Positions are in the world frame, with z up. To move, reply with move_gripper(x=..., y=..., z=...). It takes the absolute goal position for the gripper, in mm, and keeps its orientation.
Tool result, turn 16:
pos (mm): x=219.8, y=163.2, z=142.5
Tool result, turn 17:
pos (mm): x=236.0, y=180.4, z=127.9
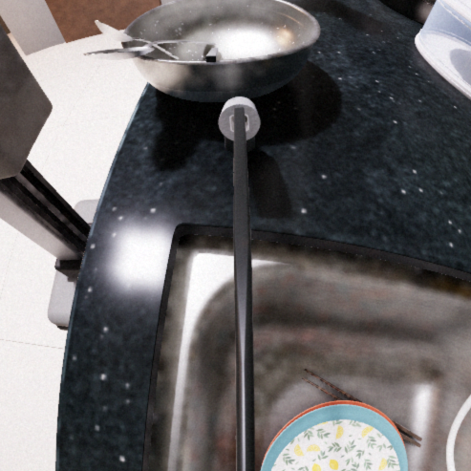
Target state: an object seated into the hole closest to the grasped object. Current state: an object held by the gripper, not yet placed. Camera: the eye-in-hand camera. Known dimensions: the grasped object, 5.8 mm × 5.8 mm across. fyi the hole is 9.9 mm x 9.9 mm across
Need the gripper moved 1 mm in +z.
move_gripper(x=236.0, y=180.4, z=128.9)
